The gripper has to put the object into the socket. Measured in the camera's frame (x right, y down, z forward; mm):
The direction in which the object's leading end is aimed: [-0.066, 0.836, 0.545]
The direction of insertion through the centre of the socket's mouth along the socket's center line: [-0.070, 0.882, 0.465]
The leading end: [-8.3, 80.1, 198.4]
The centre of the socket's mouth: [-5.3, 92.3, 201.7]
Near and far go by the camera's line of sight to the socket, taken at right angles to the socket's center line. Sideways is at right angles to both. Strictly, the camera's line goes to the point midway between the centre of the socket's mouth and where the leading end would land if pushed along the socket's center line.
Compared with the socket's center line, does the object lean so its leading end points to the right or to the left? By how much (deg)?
0°
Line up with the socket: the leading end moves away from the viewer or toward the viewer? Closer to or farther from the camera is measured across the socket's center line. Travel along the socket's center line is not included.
Toward
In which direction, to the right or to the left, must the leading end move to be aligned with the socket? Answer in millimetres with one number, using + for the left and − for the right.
-4
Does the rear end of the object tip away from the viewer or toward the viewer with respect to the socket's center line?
Toward
